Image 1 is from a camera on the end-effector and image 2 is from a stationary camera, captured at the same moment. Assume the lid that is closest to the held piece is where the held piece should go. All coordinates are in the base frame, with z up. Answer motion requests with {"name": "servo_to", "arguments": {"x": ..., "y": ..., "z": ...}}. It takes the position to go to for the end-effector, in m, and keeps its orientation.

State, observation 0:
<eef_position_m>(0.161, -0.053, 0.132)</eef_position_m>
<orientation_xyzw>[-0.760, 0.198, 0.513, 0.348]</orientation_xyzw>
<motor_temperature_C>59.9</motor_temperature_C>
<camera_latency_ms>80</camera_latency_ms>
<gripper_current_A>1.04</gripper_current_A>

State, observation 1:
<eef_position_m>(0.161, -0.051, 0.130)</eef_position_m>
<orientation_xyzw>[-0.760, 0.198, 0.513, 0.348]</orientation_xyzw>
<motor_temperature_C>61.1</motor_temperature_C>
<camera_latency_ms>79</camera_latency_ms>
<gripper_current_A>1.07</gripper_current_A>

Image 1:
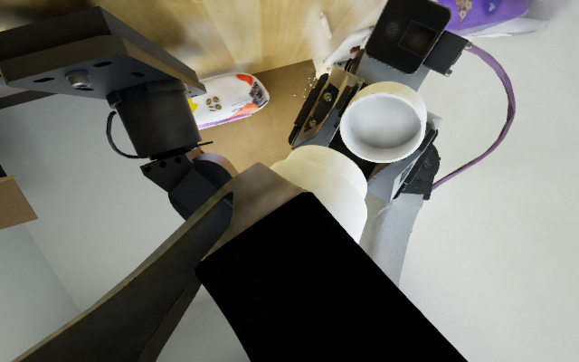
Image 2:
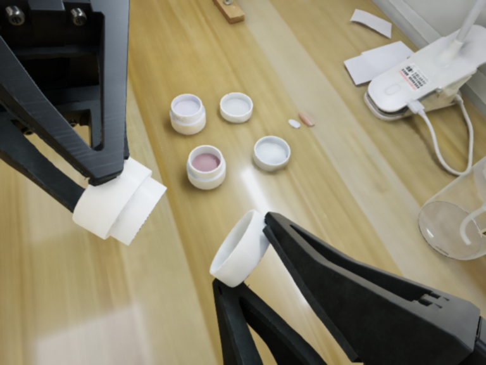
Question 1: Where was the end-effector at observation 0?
(0.161, -0.053, 0.132)
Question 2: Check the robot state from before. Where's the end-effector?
(0.161, -0.051, 0.130)
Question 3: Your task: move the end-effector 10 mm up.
{"name": "servo_to", "arguments": {"x": 0.161, "y": -0.051, "z": 0.140}}
